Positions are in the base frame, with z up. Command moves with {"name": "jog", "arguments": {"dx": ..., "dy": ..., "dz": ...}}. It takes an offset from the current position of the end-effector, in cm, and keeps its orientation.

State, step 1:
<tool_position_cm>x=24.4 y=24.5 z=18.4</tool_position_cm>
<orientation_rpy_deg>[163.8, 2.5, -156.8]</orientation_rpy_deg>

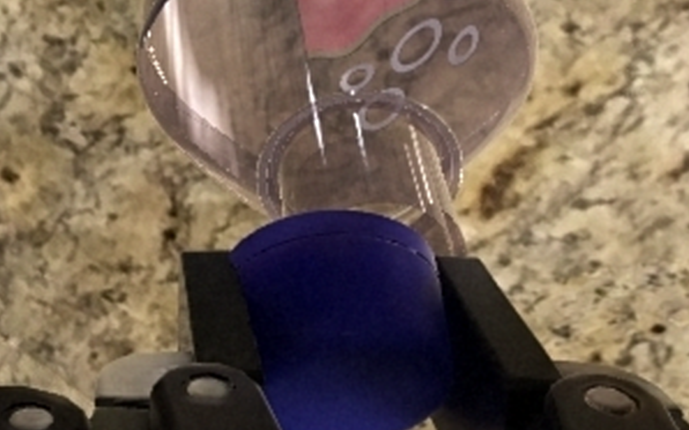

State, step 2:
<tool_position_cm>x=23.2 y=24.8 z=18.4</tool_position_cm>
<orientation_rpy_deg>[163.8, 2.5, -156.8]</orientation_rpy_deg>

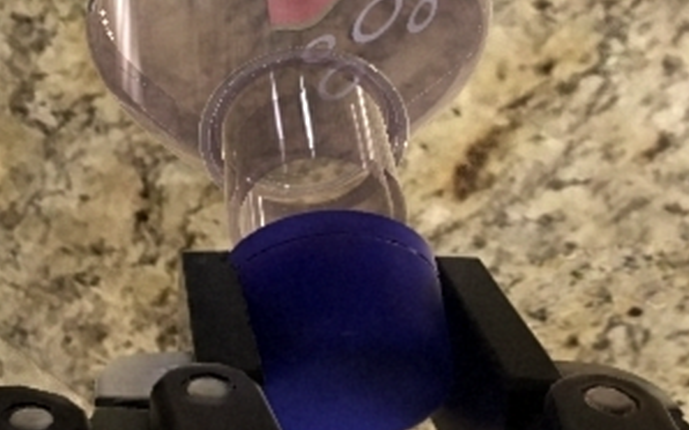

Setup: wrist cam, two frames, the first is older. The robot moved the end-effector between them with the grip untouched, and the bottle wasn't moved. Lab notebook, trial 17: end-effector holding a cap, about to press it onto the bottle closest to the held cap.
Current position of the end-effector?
x=23.2 y=24.8 z=18.4

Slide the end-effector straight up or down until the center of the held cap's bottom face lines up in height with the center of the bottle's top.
{"name": "jog", "arguments": {"dx": 0.0, "dy": 0.0, "dz": -0.5}}

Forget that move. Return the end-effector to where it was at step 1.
{"name": "jog", "arguments": {"dx": 1.2, "dy": -0.3, "dz": 0.0}}

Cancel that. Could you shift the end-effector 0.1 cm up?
{"name": "jog", "arguments": {"dx": 0.0, "dy": 0.0, "dz": 0.1}}
